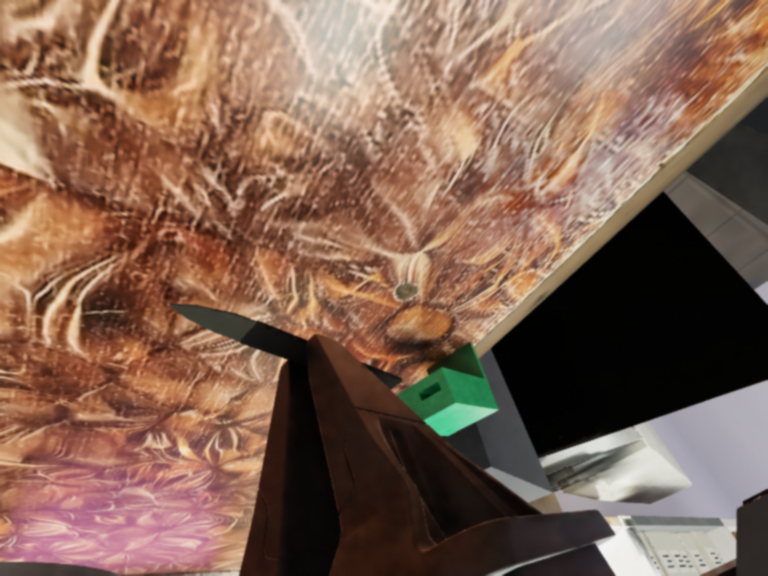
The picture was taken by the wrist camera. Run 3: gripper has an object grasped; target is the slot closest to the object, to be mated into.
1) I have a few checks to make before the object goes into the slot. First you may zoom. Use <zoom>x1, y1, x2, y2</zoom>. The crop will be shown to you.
<zoom>370, 330, 480, 440</zoom>
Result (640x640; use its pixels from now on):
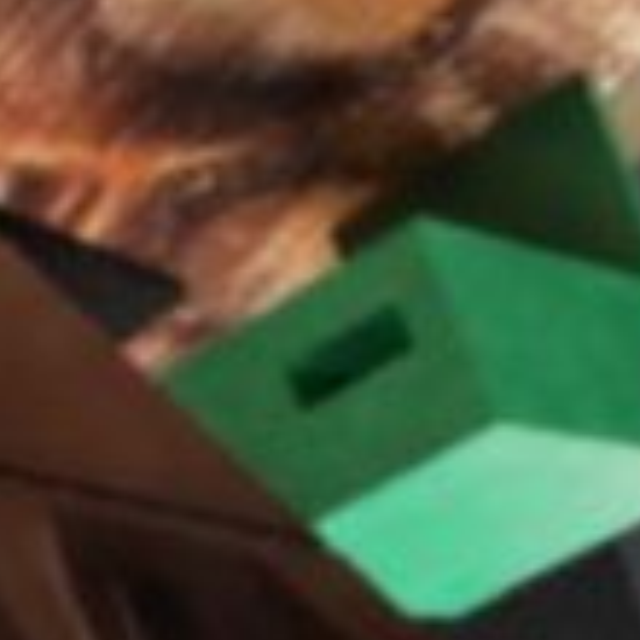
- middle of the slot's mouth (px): [348, 357]
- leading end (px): [139, 325]
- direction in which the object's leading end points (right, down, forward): [0.65, 0.40, 0.64]
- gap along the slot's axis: 0.0254 m
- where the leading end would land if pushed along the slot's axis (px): [365, 366]

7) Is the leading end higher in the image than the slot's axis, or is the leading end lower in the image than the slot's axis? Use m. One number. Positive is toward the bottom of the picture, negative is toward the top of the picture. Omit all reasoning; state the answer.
0.0004

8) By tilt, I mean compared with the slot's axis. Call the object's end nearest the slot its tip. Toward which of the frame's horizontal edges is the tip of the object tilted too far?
Toward the bottom edge

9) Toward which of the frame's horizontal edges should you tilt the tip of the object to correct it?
Toward the top edge

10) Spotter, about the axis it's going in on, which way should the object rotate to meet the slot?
Clockwise

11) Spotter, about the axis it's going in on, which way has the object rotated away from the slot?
Counterclockwise

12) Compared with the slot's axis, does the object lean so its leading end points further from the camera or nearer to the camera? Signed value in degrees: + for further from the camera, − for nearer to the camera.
-3.1

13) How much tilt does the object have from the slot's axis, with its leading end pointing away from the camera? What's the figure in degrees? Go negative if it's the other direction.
-3.1

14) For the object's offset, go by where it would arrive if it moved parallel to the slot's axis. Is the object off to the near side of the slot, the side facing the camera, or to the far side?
near

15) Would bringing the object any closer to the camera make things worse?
Yes
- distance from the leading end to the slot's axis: 0.0016 m
